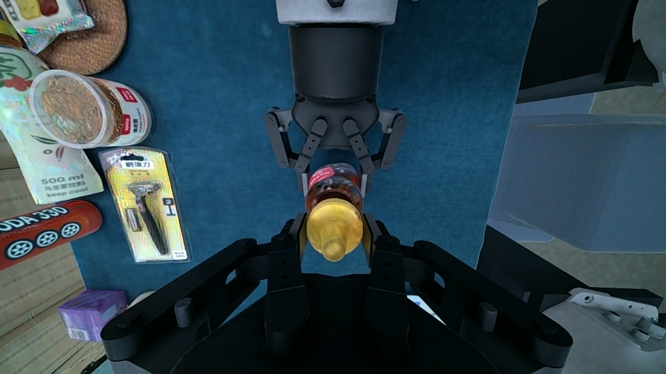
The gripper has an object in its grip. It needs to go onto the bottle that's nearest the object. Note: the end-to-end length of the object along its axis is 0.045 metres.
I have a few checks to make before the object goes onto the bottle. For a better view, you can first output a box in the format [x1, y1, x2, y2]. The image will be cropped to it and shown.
[280, 160, 410, 290]
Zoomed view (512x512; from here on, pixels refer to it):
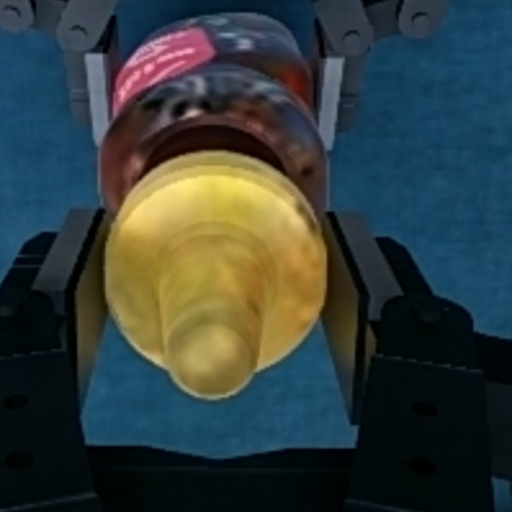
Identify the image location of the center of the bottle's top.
(213, 213)
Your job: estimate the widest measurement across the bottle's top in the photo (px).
164
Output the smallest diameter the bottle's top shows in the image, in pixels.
149
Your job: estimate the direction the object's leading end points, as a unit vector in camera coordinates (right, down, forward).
[0.01, -0.13, 0.99]
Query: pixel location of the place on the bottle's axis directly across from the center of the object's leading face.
(212, 250)
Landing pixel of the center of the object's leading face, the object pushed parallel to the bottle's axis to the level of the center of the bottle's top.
(215, 214)
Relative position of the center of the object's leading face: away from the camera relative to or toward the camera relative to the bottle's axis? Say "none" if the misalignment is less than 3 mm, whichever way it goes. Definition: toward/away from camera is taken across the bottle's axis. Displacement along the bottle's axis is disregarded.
none
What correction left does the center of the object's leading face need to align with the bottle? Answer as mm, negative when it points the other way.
1
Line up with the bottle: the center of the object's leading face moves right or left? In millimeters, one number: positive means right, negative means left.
-1
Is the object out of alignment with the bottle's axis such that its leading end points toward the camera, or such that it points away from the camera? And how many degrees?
7 degrees away
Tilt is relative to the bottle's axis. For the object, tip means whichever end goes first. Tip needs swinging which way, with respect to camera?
Toward the camera.
